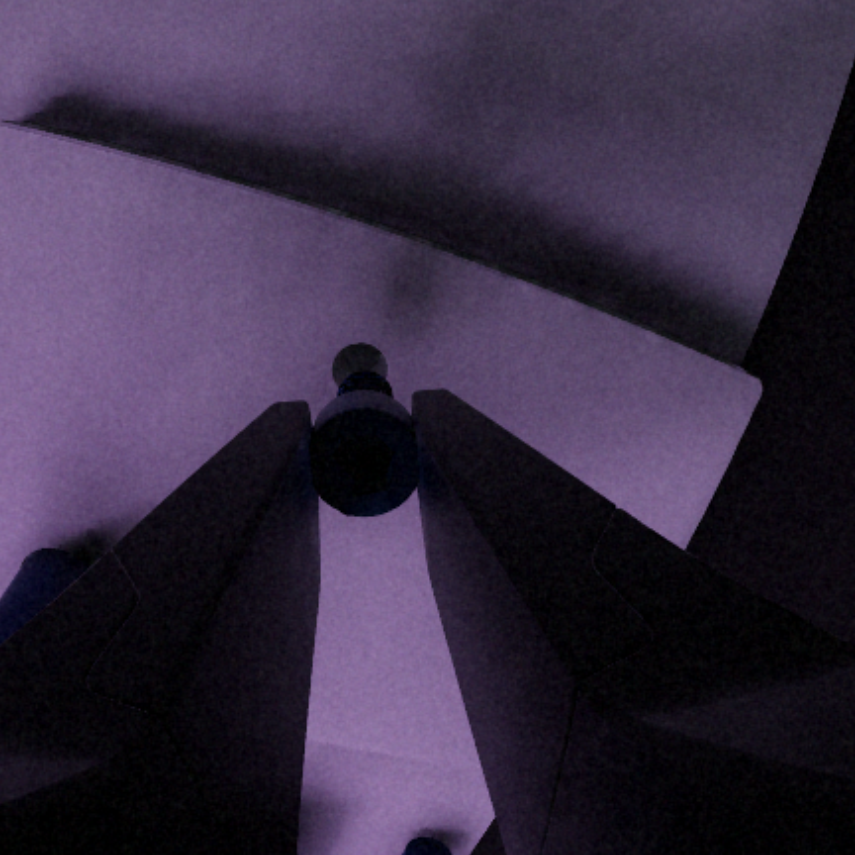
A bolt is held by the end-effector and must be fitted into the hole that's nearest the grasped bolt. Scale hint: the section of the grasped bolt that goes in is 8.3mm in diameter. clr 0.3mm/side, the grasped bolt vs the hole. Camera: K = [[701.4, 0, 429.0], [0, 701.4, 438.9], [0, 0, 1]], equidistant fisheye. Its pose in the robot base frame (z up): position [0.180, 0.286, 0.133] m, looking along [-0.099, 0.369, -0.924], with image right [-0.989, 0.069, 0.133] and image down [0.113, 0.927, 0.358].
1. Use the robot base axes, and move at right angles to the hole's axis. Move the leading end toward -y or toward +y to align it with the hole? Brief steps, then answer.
Move to the right ≈ -0.1 mm, along [-1.00, -0.05, 0.00]
Move further from the camera ≈ -0.6 mm, along [-0.05, 1.00, 0.00]
y: -0.1 × -0.05 + -0.6 × 1.0 = -0.6 mm
Final answer: -y

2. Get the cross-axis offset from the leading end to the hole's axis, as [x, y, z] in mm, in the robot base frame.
[0.2, -0.6, 0.0]

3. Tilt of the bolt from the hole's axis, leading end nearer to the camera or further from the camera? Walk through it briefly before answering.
Leading end at (365, 397)
20 mm back along its center line: (362, 439)
If it were straight, that would be at (373, 446)
The difference has a component of 9.2 px nearer to the camera
At about 7.72 px/mm, that's 9.2 / 7.72 = 1.2 mm
Its tail end leans asin(1.2 / 20) = 3° that way, so its leading end points further from the camera
Final answer: further

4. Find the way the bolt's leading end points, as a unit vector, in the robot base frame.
[-0.06, 0.06, -1.00]

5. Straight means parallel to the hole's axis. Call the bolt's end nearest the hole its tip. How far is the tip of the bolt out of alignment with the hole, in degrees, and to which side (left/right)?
3 degrees, right

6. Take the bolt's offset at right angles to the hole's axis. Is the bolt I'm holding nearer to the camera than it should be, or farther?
It's farther than it should be.
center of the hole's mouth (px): (360, 370)
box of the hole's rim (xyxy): [333, 343, 386, 396]
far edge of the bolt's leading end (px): (369, 423)
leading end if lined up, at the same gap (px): (363, 393)
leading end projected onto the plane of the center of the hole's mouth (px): (361, 373)
